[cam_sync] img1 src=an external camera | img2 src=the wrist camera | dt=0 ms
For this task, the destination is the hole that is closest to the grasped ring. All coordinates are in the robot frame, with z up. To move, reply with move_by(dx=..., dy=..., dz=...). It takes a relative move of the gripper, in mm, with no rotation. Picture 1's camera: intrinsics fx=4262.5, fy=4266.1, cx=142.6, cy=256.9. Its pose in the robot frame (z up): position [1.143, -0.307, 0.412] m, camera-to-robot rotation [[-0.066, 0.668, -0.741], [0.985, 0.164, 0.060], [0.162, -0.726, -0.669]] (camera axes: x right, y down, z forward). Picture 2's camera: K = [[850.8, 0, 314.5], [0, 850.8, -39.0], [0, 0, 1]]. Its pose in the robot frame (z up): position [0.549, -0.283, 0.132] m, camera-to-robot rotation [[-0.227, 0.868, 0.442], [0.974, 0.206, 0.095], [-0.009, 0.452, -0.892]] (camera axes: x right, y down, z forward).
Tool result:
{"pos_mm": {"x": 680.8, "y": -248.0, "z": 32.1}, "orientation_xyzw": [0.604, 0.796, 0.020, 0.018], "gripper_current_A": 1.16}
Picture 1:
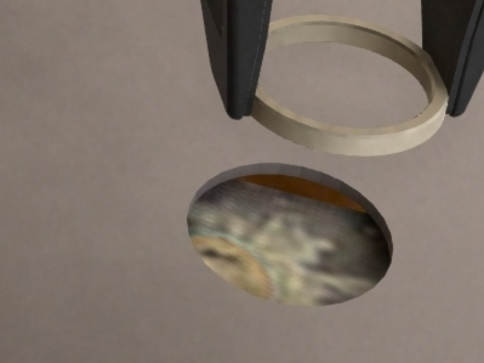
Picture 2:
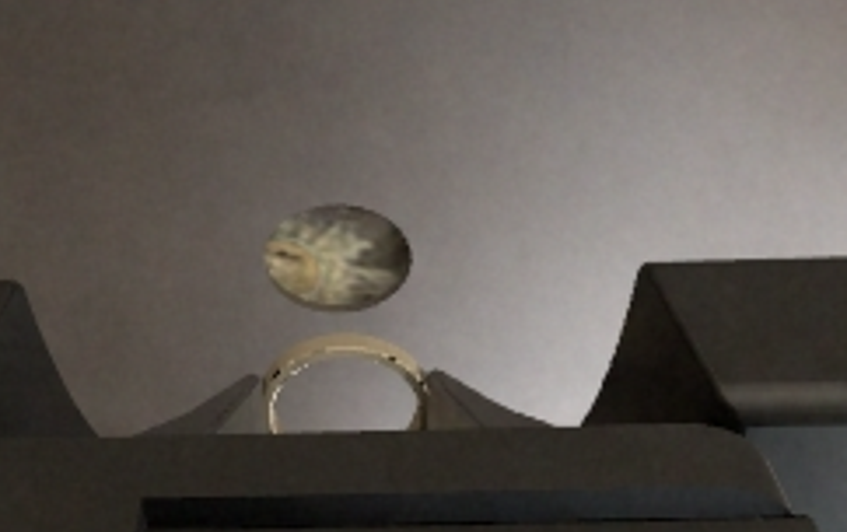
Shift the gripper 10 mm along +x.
move_by(dx=10.0, dy=0.0, dz=0.0)
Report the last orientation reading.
[0.604, 0.796, 0.020, 0.018]
